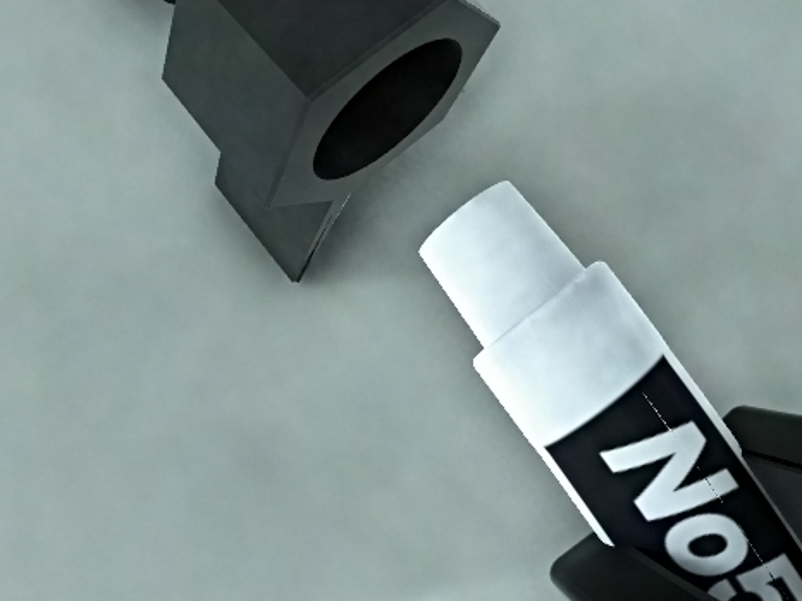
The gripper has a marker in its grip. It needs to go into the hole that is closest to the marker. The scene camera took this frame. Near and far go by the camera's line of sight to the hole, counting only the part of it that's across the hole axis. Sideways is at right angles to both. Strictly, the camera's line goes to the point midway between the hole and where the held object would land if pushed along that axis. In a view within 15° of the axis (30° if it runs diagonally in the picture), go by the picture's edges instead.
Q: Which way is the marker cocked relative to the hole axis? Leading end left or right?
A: right

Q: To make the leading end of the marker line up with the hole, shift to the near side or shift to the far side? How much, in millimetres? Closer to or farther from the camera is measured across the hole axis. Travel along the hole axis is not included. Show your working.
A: Leading end at (465, 218), hole at (390, 112)
Gap along the axis ≈ 14.9 mm
Pushed straight in, it lands at (373, 118)
Its miss has a component of 6.6 px to the near side
Scale that way ≈ 3.07 px/mm
Offset = 6.6 / 3.07 = 2.1 mm
Answer: 2.1 mm to the far side
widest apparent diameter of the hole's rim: 194 px
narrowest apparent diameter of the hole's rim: 66 px
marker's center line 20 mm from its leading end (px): (583, 372)
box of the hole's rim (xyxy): [313, 38, 461, 180]
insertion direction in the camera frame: [-0.61, -0.74, 0.29]
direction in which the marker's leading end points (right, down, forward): [-0.56, -0.77, 0.30]
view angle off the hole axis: 70°
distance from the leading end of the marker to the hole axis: 2.8 mm
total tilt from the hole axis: 4°
